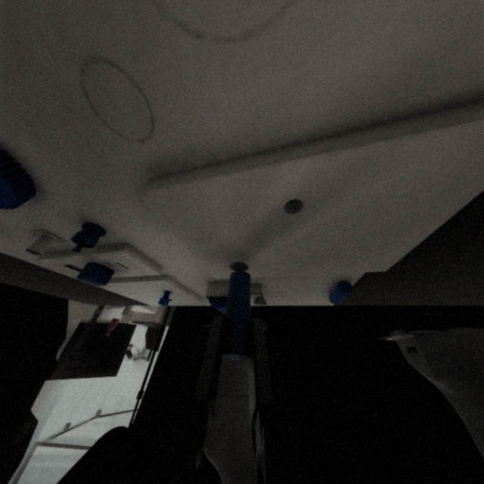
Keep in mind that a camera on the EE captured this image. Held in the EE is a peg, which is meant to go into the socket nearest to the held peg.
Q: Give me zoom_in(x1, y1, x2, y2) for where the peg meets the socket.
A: zoom_in(180, 240, 350, 410)
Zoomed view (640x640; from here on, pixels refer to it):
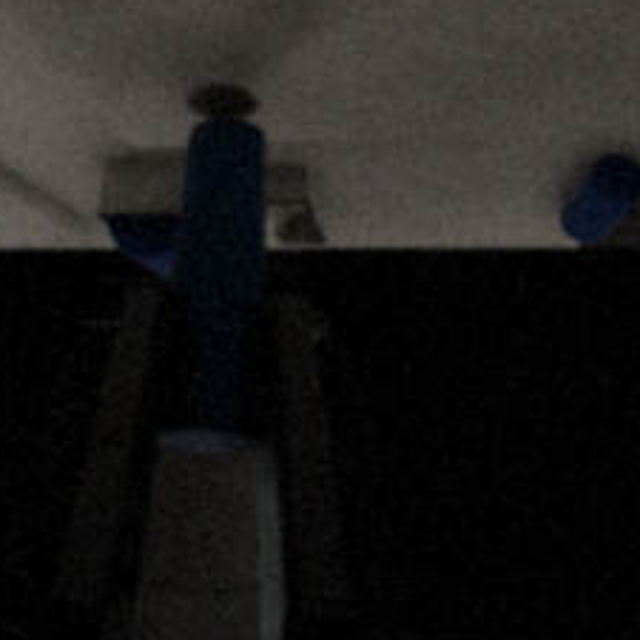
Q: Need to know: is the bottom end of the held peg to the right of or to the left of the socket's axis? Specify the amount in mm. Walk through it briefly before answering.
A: Leading end at [227, 138], socket at [221, 103]
Gap along the axis ≈ 12.2 mm
Pushed straight in, it lands at [230, 86]
Its miss has a component of 7.7 px right
Scale that way ≈ 4.41 px/mm
Offset = 7.7 / 4.41 = 1.7 mm
Answer: 1.7 mm right
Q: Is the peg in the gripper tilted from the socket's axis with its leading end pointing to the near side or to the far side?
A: far side
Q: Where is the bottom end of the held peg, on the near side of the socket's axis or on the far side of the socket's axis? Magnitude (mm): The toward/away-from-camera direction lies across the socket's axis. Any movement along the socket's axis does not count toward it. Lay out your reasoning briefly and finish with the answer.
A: Leading end at [227, 138], socket at [221, 103]
Gap along the axis ≈ 12.2 mm
Pushed straight in, it lands at [230, 86]
Its miss has a component of 17.6 px to the near side
Scale that way ≈ 2.08 px/mm
Offset = 17.6 / 2.08 = 8.5 mm
Answer: 8.5 mm to the near side
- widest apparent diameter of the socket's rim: 72 px
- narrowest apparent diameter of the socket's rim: 33 px
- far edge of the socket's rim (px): [221, 119]
